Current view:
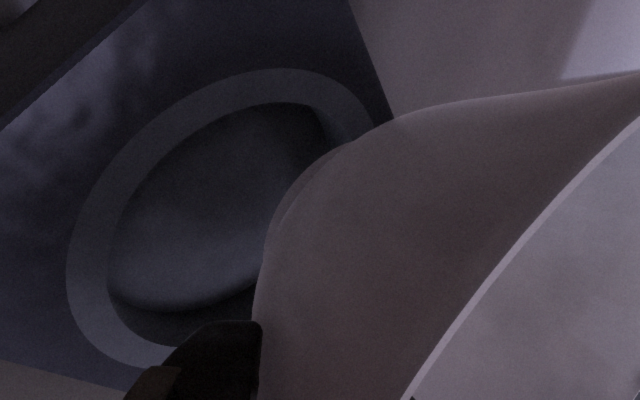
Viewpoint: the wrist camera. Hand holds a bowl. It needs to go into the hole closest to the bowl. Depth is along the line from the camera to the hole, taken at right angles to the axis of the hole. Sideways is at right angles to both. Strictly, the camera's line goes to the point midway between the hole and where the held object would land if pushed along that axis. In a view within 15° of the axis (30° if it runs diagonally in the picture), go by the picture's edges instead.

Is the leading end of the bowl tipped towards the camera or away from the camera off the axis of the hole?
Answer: away

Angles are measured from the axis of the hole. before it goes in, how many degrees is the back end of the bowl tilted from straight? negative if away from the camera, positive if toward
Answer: +7°

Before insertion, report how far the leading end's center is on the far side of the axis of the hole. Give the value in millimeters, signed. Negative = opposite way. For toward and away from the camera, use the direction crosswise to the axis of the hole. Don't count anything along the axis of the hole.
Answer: 7

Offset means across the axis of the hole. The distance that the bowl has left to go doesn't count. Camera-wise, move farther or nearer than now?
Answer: Nearer

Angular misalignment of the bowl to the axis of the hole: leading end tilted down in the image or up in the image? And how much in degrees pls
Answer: down, 2°

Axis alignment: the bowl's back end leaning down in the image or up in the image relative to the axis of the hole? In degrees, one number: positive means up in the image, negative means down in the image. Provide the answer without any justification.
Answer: 2

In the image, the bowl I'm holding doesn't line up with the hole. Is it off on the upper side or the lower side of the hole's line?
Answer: upper
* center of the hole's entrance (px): [253, 236]
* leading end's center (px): [348, 230]
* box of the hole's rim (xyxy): [106, 102, 359, 346]
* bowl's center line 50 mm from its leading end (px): [494, 341]
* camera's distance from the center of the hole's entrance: 14.1 cm
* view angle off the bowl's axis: 50°
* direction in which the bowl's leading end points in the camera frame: [-0.58, -0.42, 0.70]
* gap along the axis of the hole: 19 mm
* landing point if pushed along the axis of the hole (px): [308, 197]
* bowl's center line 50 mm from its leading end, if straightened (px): [494, 353]
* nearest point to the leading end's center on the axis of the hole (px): [289, 274]
